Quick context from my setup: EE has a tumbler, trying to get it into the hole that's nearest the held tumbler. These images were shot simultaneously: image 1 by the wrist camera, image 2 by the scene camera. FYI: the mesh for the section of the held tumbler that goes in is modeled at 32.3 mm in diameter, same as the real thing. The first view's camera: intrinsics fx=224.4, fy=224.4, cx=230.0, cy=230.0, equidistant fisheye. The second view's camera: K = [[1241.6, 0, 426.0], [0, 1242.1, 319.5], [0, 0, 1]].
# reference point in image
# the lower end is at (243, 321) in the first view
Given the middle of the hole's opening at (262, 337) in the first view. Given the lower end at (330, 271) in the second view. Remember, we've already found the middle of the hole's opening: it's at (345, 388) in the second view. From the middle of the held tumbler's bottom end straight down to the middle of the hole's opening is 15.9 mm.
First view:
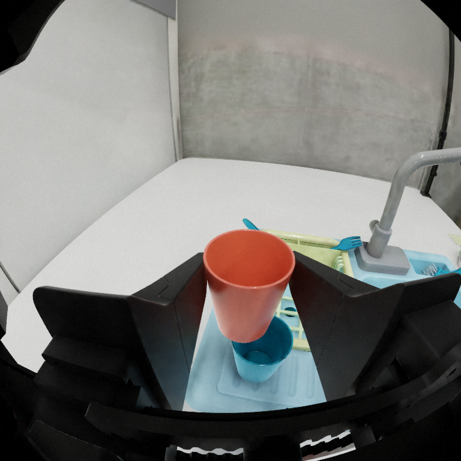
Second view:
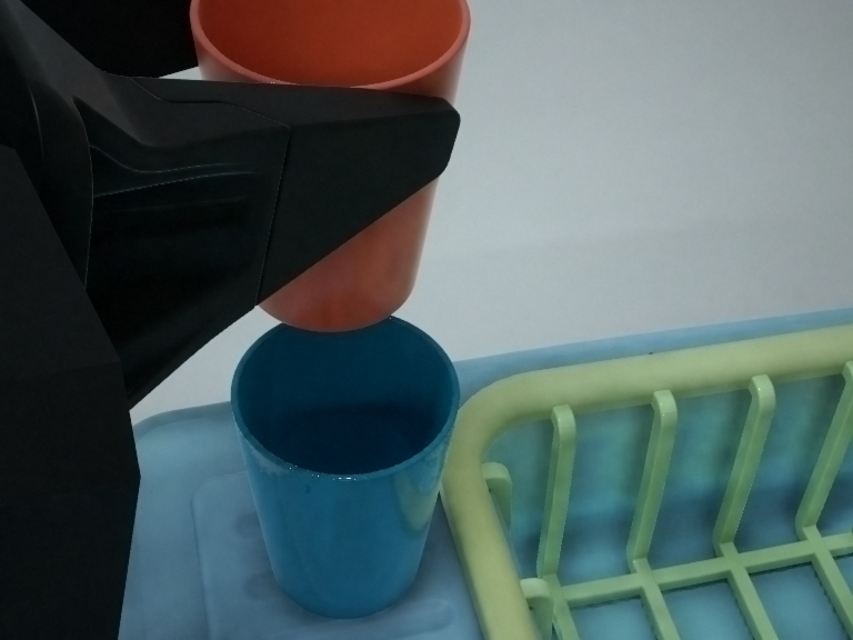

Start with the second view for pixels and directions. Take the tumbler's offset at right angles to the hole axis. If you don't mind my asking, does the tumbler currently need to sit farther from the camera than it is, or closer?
closer
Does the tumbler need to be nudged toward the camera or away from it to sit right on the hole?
Toward it
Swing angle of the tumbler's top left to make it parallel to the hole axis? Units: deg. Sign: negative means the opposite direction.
1
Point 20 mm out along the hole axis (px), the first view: (266, 321)
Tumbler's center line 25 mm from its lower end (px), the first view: (245, 295)
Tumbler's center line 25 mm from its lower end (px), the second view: (330, 159)
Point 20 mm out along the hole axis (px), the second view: (345, 308)
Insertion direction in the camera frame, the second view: [-0.04, 0.70, 0.71]
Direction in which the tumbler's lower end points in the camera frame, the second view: [-0.06, 0.69, 0.72]
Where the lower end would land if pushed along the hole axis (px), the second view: (331, 333)
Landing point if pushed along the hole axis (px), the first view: (242, 334)
